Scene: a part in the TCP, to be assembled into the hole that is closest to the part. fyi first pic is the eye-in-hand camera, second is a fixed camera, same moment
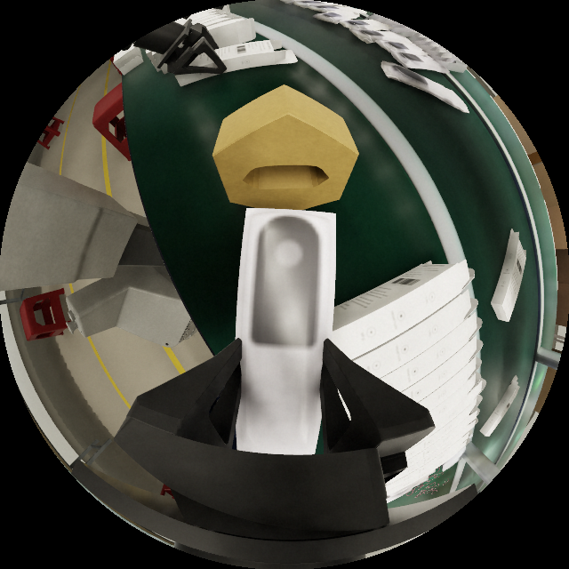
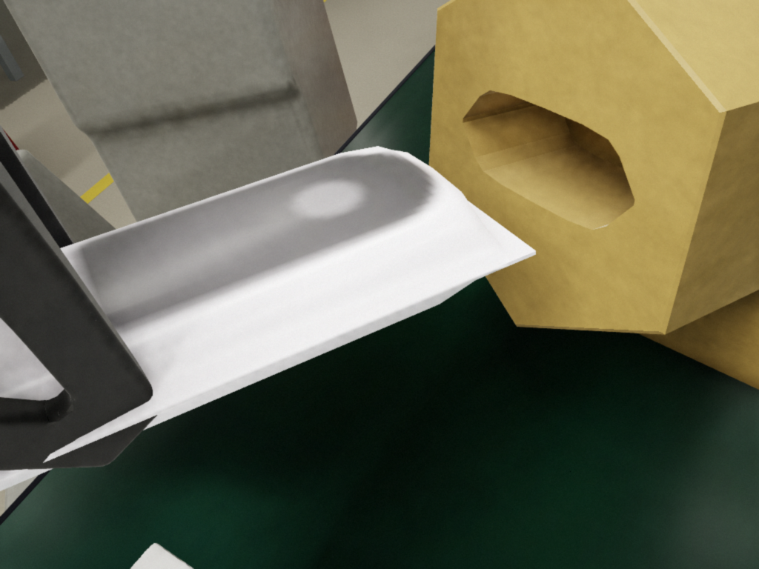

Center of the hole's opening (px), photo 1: [286, 177]
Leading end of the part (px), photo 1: [291, 209]
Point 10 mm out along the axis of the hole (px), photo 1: [286, 188]
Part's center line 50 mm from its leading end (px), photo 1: [286, 294]
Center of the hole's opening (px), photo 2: [538, 157]
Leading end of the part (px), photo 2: [459, 196]
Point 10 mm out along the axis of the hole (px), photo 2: [505, 166]
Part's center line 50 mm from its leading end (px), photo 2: [241, 278]
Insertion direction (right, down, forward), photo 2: [0.84, -0.29, 0.46]
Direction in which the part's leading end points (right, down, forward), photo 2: [0.88, -0.36, 0.30]
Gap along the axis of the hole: 24.3 mm
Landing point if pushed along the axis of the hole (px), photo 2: [543, 171]
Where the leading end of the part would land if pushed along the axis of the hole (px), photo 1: [289, 180]
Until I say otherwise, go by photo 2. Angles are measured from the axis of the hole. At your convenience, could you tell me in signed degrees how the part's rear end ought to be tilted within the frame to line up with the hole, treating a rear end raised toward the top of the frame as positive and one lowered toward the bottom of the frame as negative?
+4°
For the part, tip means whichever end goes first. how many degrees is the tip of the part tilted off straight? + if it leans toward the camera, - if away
+9°
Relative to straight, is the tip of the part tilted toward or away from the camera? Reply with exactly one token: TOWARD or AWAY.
TOWARD
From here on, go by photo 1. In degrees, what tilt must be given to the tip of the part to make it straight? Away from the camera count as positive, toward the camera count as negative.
+8°
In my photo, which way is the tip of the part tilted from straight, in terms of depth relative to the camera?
Toward the camera
